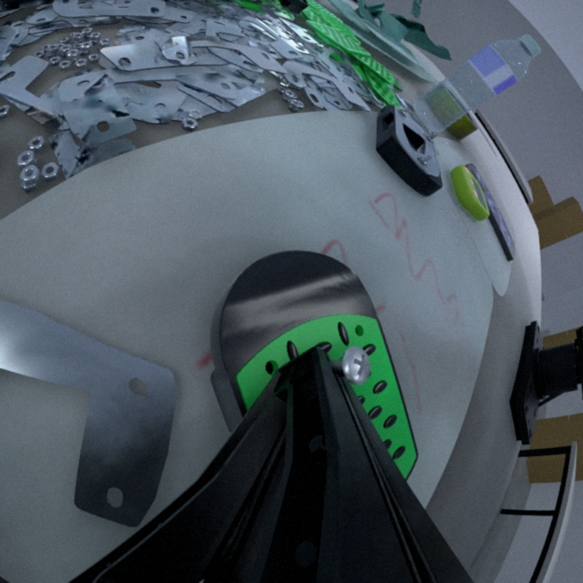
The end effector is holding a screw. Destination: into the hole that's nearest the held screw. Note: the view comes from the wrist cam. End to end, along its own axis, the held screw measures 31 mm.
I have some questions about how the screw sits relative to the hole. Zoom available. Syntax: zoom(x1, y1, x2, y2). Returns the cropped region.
zoom(240, 310, 370, 440)
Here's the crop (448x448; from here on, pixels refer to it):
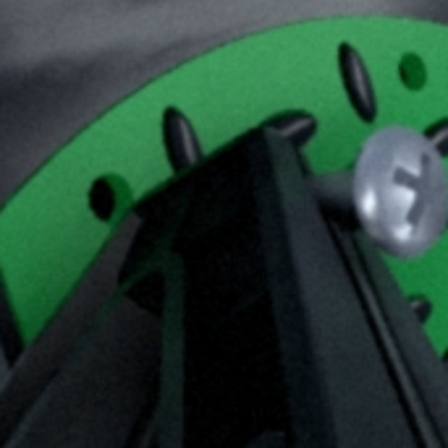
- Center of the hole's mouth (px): (111, 198)
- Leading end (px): (129, 227)
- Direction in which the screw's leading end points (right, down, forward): [-0.57, 0.30, 0.76]
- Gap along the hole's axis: 2 mm
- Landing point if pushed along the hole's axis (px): (117, 228)
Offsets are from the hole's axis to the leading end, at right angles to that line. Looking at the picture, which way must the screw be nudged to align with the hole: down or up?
Up
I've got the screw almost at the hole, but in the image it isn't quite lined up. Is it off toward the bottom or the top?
bottom
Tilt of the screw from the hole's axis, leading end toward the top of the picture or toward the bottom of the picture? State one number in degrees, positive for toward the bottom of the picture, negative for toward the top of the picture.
1
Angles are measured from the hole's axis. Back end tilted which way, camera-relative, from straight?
Away from the camera.
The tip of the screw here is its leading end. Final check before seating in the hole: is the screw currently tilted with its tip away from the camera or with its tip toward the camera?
It is tilted with its tip 3° toward the camera.
